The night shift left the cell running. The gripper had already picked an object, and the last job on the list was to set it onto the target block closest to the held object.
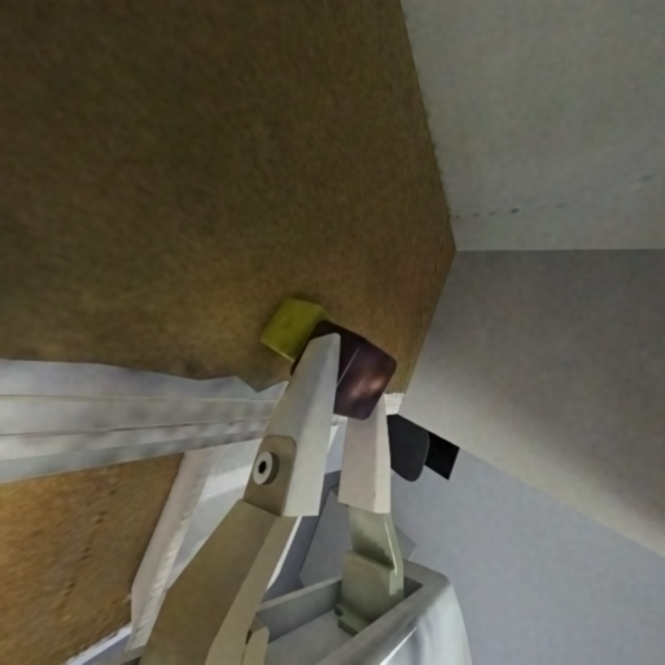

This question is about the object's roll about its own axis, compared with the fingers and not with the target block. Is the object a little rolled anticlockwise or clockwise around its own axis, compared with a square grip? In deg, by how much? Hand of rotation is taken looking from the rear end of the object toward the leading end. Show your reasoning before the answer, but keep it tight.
Across its leading end, its midline runs from [309, 380] to [339, 329]
Square in the fingers, that would run from [306, 379] to [341, 331]
So it's rolled about 8° anticlockwise
=> anticlockwise, 8°

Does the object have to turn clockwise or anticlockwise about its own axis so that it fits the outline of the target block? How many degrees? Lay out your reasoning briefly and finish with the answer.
Across its leading end, its midline runs from [309, 380] to [339, 329]
Matched to the target block, that would run from [306, 379] to [341, 331]
So it's rolled about 8° anticlockwise
=> clockwise, 8°

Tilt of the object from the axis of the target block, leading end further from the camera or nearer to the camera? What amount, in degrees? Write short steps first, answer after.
Leading end at [324, 355]
30 mm back along its center line: [358, 379]
If it were straight, that would be at [366, 373]
The difference has a component of 4.9 px nearer to the camera
At about 1.02 px/mm, that's 4.9 / 1.02 = 4.8 mm
Its rear end leans asin(4.8 / 30) = 9° that way, so its leading end points further from the camera
=> further, 9°
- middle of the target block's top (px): [321, 343]
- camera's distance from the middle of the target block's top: 12.8 cm
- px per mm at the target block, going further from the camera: 1.1
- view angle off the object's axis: 41°
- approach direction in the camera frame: [-0.72, -0.24, 0.65]
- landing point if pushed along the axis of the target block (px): [316, 351]
